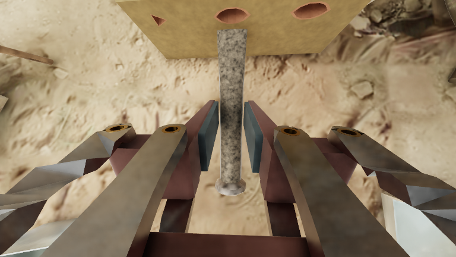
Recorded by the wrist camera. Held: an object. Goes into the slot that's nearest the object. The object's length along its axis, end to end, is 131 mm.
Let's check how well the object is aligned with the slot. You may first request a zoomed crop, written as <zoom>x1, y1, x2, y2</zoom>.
<zoom>150, 0, 350, 200</zoom>
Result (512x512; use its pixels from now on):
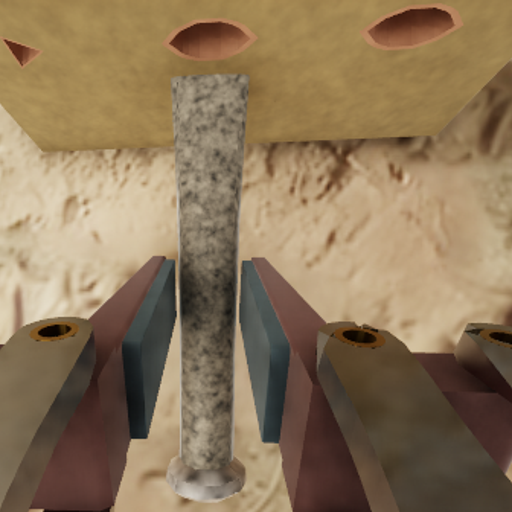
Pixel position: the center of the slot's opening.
(209, 40)
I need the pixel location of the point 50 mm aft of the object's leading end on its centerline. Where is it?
(208, 243)
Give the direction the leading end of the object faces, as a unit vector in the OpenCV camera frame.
[0.01, -1.00, -0.09]
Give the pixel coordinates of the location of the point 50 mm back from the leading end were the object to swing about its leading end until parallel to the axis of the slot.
(210, 237)
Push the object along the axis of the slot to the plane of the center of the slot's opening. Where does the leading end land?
(209, 29)
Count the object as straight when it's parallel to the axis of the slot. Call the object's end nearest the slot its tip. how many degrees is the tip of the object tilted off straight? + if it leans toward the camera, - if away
+9°
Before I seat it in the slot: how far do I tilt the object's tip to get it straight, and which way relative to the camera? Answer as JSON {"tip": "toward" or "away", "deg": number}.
{"tip": "away", "deg": 9}
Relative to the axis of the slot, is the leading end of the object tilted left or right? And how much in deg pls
right, 1 degree
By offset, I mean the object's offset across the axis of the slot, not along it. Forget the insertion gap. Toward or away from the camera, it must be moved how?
Away from the camera
